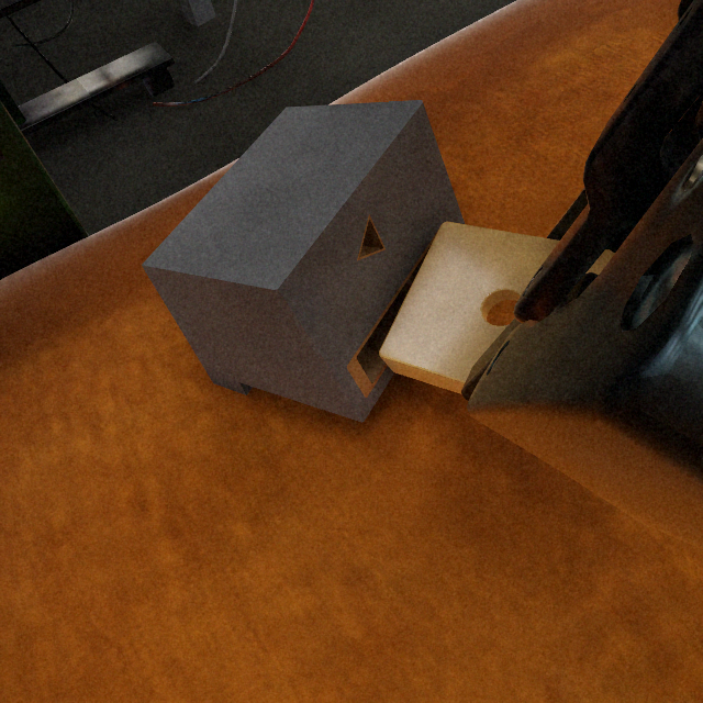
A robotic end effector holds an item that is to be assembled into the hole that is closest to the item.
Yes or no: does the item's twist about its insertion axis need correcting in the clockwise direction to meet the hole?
Yes

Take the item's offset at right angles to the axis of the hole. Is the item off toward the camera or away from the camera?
toward the camera

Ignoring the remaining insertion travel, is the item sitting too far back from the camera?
No.

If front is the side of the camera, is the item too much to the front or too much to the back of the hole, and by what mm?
Too much to the front, 1.1 mm.

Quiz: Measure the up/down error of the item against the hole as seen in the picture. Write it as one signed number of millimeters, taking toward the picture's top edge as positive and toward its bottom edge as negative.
+4.3 mm

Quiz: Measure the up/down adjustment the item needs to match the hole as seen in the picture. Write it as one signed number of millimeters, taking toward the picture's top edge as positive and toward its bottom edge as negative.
-4.3 mm

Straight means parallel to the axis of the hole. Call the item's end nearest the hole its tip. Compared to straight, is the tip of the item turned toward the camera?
Yes

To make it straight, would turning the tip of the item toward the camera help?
No

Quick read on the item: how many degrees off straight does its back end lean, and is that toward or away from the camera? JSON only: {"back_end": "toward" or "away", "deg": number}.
{"back_end": "away", "deg": 5}

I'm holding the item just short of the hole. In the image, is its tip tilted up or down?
Up

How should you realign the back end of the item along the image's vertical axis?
Tilt it up

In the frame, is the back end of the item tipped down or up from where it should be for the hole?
down

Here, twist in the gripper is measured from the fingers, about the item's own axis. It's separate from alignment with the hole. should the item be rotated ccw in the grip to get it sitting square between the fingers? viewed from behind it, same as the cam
no

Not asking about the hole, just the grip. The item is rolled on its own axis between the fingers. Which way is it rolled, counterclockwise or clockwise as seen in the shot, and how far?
Counterclockwise, 12°
